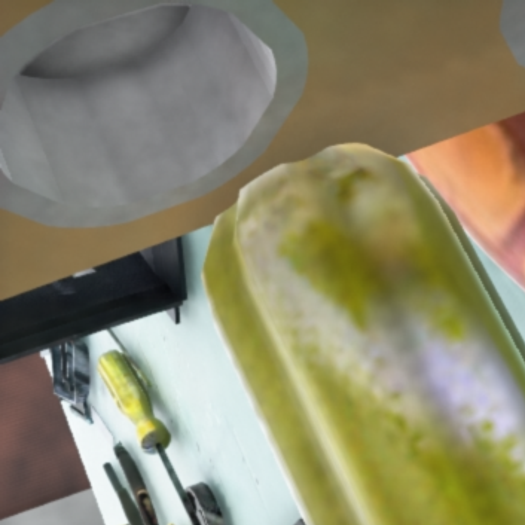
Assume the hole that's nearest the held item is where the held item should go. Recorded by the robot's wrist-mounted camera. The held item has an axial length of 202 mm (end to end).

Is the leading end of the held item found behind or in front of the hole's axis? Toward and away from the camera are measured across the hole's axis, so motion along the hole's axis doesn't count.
behind

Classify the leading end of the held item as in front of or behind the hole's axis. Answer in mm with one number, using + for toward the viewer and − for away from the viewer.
-2.6

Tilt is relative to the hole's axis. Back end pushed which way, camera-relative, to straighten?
Toward the camera.

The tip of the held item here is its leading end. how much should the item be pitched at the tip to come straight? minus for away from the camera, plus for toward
-9°
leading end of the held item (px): (297, 194)
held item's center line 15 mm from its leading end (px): (387, 373)
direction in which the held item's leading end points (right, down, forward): [-0.45, -0.87, 0.23]
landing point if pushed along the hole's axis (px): (245, 93)
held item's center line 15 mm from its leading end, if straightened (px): (386, 366)
